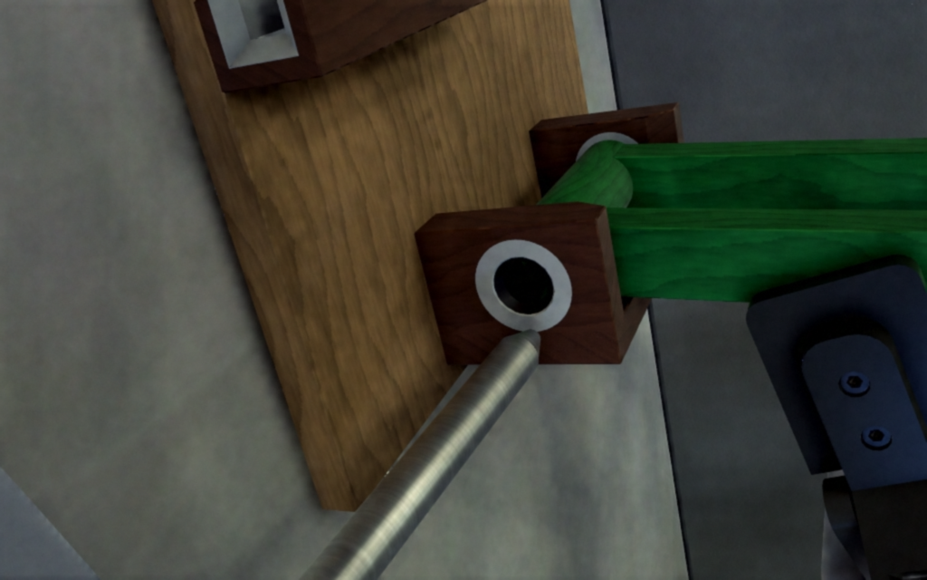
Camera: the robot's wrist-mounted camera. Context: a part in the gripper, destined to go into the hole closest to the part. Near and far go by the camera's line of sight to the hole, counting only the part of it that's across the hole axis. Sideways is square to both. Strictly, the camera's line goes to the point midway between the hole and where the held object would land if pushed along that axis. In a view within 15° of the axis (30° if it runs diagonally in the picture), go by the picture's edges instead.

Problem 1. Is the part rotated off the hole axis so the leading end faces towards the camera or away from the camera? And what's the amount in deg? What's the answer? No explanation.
towards, 3 degrees

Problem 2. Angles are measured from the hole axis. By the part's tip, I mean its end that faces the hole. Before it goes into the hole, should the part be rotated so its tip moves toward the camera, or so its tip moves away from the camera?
It should be rotated so its tip moves away from the camera.

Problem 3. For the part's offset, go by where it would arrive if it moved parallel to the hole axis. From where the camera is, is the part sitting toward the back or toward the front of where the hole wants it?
back

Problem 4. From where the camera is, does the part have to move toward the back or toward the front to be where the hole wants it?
front

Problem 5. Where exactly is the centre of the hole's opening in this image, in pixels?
(523, 286)

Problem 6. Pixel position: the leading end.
(532, 336)

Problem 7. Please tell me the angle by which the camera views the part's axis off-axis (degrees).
38 degrees

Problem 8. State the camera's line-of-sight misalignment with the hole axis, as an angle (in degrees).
33 degrees

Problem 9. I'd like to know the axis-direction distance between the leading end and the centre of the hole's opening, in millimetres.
3.2 mm

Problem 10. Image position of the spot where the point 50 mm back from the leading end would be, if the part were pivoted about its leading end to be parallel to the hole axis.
(434, 482)

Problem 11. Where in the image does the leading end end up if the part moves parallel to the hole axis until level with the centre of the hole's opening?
(537, 329)

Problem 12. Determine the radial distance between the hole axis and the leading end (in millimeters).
10.1 mm

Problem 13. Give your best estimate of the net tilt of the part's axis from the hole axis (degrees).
4 degrees
